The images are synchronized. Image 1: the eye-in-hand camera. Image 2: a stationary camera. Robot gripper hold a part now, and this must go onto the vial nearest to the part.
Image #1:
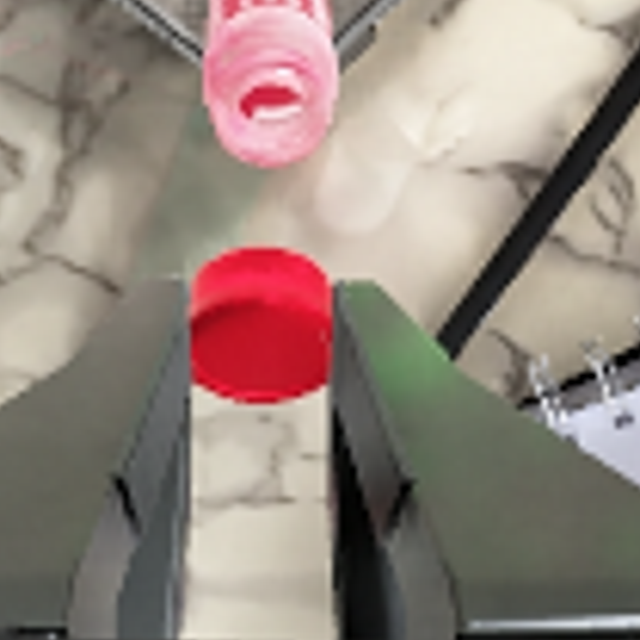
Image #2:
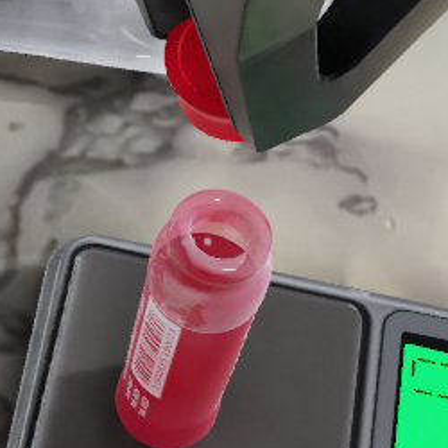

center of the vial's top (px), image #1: (271, 117)
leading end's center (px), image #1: (261, 293)
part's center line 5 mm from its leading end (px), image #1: (261, 327)
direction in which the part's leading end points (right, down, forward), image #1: [0.01, -0.76, 0.65]
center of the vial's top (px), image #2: (221, 230)
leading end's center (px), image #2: (239, 88)
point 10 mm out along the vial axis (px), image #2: (233, 193)
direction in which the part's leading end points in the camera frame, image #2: [0.12, 0.43, 0.90]
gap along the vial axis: 35.3 mm
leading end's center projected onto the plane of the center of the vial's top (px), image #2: (196, 231)
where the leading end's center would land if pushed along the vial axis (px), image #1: (259, 140)
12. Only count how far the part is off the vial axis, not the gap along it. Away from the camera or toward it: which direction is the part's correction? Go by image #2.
Away from the camera.
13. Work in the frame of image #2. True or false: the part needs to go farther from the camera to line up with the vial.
True
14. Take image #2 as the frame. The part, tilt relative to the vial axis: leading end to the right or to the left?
right
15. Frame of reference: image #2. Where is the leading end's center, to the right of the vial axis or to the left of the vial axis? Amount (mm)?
left, 3.5 mm
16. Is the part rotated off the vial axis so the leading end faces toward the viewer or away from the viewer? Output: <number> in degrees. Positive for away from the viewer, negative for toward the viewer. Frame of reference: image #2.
10
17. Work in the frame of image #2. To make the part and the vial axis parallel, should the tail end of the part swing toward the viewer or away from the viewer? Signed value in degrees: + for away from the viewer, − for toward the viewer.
10
